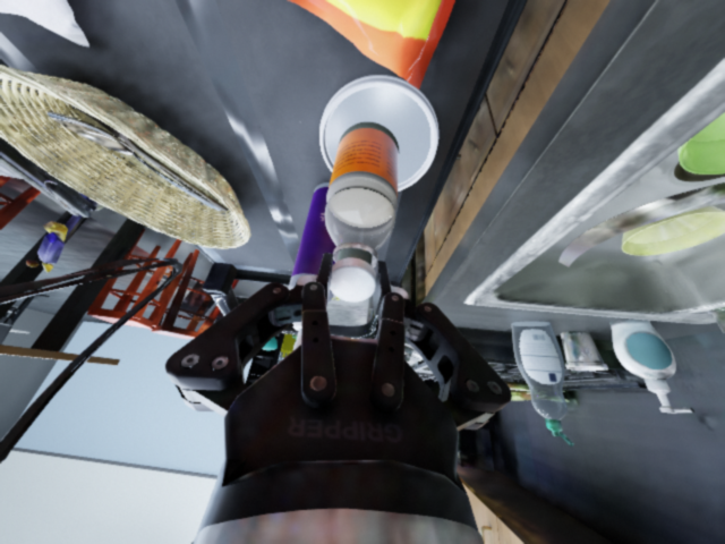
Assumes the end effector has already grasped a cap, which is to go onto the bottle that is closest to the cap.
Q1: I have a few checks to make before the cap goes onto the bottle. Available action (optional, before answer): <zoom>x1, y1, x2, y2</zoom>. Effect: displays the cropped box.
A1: <zoom>300, 200, 420, 320</zoom>
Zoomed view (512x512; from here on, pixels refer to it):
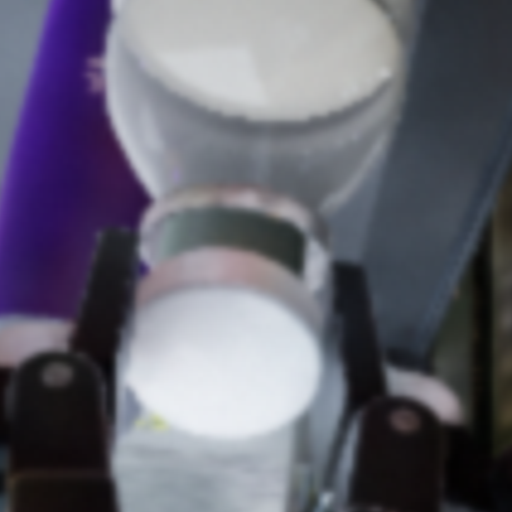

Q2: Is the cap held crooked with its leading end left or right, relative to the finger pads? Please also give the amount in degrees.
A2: 3° right

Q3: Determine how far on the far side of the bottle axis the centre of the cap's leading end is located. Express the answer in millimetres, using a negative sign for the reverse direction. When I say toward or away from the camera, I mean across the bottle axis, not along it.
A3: 0

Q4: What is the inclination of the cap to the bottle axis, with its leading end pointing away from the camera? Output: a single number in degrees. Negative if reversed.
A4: 23

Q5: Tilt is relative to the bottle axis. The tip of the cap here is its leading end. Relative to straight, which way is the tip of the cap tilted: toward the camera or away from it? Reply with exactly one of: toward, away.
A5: away

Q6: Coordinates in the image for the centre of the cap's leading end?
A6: (225, 330)

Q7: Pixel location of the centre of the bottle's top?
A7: (236, 260)

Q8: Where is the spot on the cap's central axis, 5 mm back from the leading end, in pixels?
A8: (222, 350)

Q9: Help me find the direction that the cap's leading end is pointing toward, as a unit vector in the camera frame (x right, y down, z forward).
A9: [0.05, -0.64, 0.77]

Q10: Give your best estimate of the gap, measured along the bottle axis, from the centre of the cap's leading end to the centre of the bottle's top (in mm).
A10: 14

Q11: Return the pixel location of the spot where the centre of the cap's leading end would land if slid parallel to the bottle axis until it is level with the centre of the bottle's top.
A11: (234, 259)

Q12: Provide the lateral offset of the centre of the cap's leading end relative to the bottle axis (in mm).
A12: 1
